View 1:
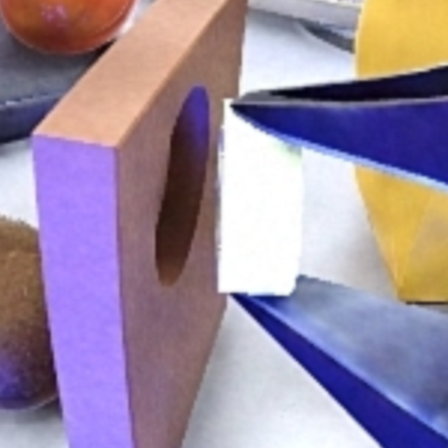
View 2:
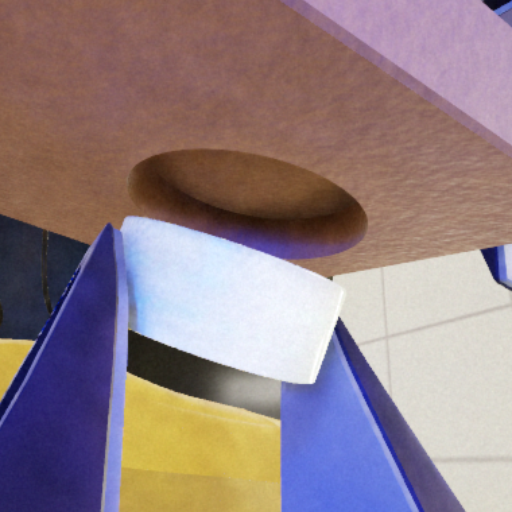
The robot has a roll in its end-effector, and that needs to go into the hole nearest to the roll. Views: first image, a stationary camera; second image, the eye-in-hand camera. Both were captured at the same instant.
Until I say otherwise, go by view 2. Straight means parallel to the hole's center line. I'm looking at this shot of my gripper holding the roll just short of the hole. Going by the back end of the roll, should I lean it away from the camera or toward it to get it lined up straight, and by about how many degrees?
Toward the camera, 12°
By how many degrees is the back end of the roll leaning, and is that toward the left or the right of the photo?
7°, toward the left.
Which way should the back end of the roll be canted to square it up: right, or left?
It should be canted right.
